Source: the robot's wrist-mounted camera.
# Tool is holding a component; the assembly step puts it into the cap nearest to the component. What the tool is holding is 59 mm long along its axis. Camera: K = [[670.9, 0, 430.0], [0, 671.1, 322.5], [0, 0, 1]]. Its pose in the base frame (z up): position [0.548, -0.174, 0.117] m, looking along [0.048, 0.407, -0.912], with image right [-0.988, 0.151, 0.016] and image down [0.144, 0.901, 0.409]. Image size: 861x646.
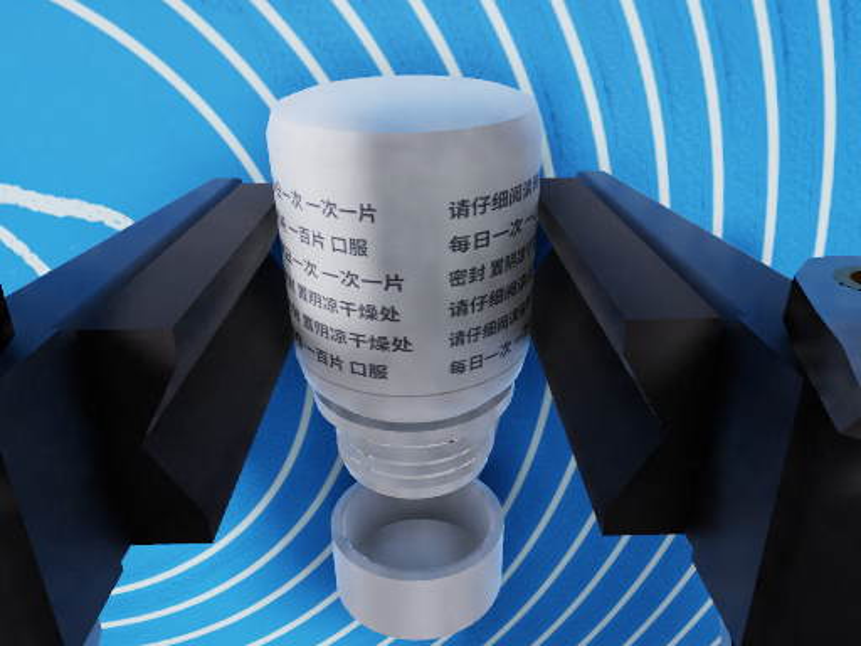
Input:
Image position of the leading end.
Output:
(416, 448)
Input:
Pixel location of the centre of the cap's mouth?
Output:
(417, 513)
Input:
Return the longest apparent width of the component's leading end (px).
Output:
146 px
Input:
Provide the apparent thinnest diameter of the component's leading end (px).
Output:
95 px
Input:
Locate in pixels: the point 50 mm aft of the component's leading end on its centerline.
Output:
(406, 160)
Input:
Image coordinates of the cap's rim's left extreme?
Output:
(342, 516)
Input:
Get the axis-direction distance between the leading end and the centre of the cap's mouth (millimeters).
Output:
15.8 mm
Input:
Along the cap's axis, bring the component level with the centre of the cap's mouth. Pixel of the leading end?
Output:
(418, 520)
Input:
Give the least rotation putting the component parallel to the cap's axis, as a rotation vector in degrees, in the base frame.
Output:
[5, -1, 0]
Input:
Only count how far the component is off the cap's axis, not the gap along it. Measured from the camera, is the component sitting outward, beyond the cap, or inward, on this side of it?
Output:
Inward
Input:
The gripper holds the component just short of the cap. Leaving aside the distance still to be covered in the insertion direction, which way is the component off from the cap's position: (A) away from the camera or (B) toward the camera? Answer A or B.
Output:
B
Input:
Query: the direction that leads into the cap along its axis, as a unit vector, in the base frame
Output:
[0.14, 0.99, 0.00]
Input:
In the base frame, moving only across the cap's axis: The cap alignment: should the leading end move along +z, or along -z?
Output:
-z
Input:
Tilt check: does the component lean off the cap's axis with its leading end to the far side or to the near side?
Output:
Far side
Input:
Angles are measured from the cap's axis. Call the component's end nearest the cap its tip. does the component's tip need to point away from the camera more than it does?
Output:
no
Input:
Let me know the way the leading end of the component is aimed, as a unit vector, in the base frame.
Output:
[0.13, 0.99, -0.09]
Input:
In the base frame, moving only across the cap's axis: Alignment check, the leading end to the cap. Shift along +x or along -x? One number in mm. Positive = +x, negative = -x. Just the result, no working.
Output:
+0.2
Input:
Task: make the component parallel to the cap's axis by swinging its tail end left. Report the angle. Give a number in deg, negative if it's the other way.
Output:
-0.2
